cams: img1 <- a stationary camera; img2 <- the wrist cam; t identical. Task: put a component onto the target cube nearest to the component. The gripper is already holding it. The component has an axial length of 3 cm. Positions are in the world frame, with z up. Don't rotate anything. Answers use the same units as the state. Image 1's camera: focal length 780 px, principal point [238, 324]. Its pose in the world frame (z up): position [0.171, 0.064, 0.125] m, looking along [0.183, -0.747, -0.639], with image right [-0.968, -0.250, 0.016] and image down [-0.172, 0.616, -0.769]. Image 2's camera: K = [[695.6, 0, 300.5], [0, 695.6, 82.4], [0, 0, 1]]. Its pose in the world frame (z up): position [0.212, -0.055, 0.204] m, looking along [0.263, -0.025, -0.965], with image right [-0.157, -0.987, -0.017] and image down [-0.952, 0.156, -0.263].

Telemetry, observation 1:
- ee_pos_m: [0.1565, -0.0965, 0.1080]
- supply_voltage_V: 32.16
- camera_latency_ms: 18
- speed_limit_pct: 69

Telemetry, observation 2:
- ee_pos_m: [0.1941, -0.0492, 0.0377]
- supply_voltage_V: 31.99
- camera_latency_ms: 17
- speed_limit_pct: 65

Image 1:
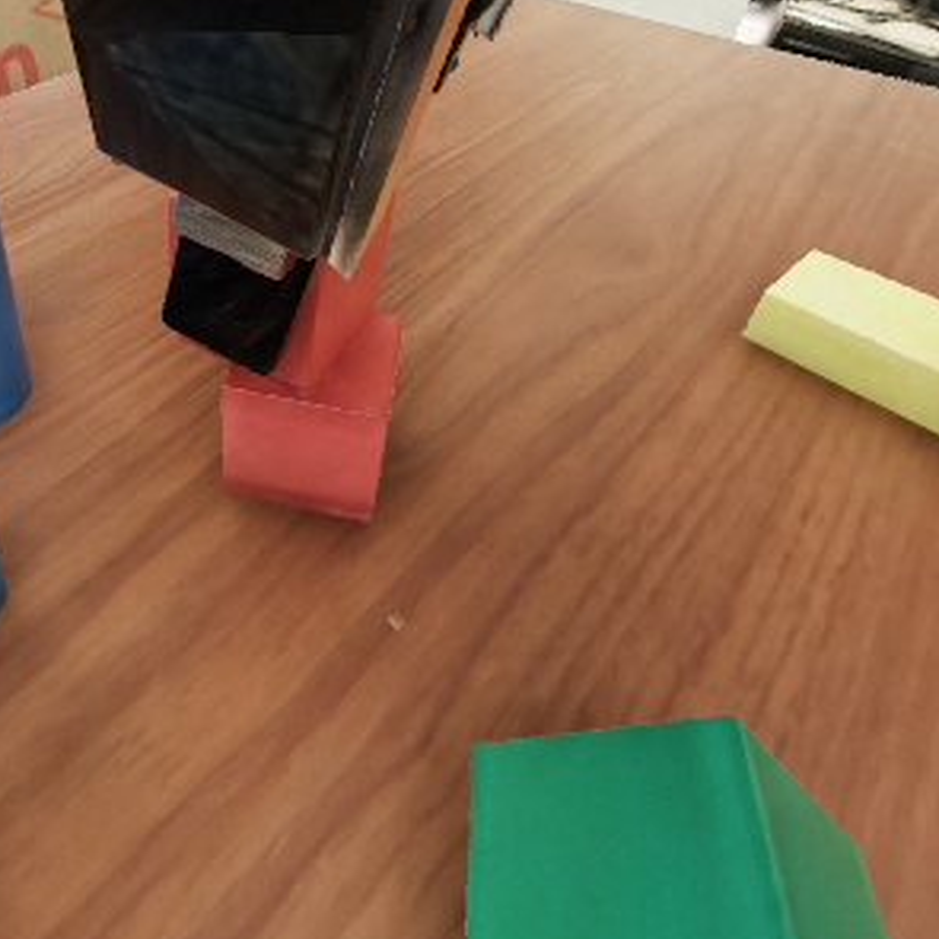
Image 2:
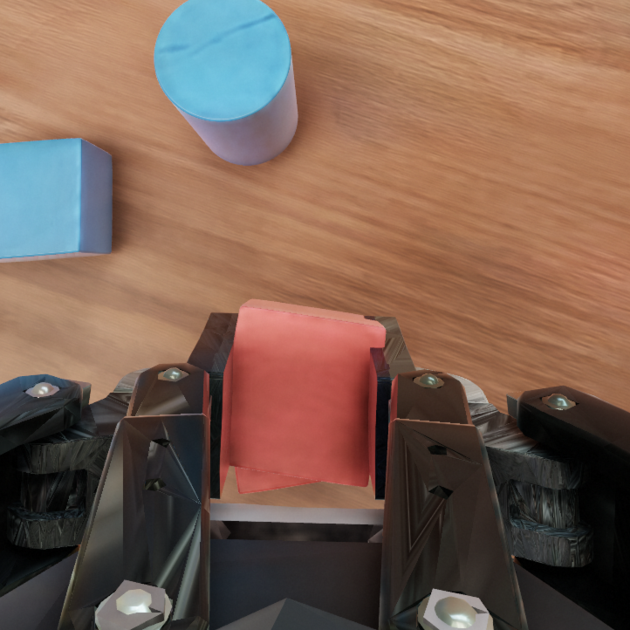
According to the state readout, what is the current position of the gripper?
[0.1941, -0.0492, 0.0377]

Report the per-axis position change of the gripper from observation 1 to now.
[0.0376, 0.0473, -0.0703]

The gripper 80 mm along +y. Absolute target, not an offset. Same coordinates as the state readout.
[0.1941, 0.0308, 0.0377]
